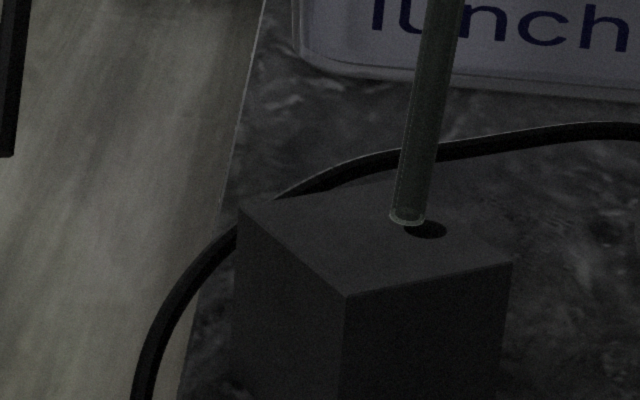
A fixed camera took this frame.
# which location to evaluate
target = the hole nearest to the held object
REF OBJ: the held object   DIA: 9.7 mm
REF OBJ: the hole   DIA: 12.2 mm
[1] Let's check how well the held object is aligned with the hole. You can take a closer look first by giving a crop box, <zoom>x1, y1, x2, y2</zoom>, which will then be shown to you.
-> <zoom>310, 100, 460, 250</zoom>
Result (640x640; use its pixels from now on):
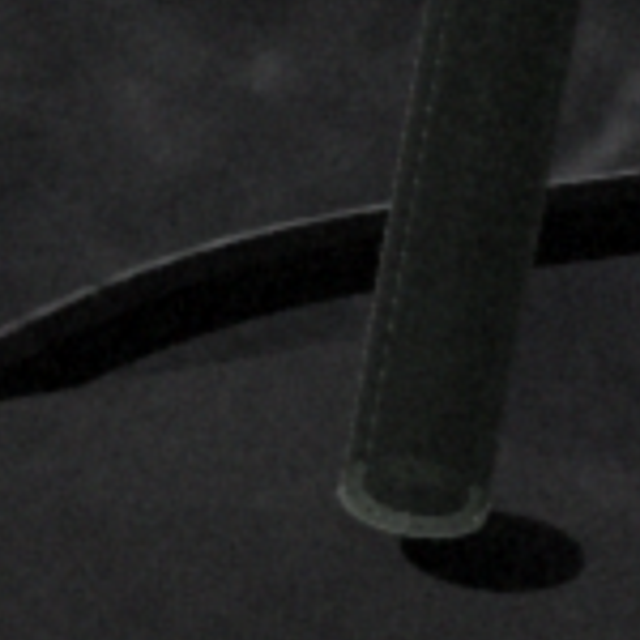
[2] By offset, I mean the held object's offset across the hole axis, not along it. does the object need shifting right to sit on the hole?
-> yes
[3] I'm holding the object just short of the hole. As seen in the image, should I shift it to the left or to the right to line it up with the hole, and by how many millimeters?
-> To the right, 5.5 mm
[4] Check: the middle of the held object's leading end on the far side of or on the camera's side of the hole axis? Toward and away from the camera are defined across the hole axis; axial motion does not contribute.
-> Far side
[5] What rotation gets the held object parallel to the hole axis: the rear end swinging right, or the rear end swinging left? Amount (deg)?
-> Left, 4°
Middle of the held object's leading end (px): (412, 503)
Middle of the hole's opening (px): (492, 550)
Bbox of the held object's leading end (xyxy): [338, 468, 486, 538]
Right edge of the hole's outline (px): (586, 561)
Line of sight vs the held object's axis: 64°
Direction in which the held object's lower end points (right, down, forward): [-0.14, 0.89, 0.43]
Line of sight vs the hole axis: 65°
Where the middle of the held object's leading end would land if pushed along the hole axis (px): (409, 533)
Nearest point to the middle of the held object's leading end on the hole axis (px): (496, 520)
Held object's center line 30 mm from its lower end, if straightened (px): (457, 76)
